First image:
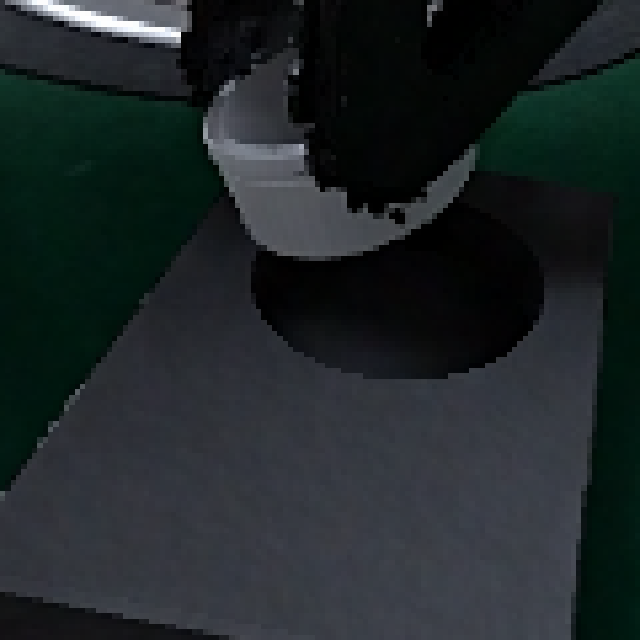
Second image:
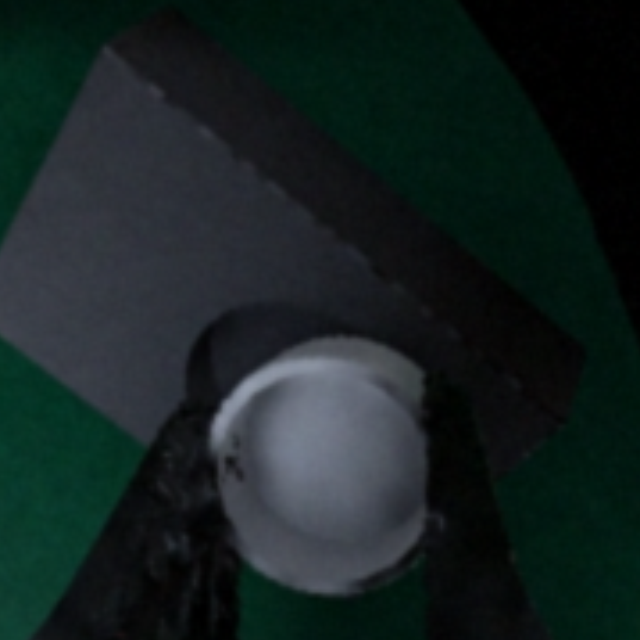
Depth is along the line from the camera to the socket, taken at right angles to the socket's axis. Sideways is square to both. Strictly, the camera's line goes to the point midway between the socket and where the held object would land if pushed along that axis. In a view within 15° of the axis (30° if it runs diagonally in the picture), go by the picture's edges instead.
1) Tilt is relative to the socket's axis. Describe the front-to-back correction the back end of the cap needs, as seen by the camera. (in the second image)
Leaning away from the camera

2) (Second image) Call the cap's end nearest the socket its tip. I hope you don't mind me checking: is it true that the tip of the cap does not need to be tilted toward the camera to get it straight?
No

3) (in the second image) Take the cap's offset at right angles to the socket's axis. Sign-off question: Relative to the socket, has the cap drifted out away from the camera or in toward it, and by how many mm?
In toward the camera, 6 mm

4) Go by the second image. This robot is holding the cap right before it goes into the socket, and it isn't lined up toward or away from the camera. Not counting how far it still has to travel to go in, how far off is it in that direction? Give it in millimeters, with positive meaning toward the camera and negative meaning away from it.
+6 mm

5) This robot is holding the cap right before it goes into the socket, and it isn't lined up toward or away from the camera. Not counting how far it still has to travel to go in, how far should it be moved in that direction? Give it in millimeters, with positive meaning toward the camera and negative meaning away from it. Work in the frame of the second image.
-6 mm

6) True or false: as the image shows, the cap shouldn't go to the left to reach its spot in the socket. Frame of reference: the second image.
False

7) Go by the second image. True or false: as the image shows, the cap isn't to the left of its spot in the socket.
True

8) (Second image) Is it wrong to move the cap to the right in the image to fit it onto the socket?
Yes
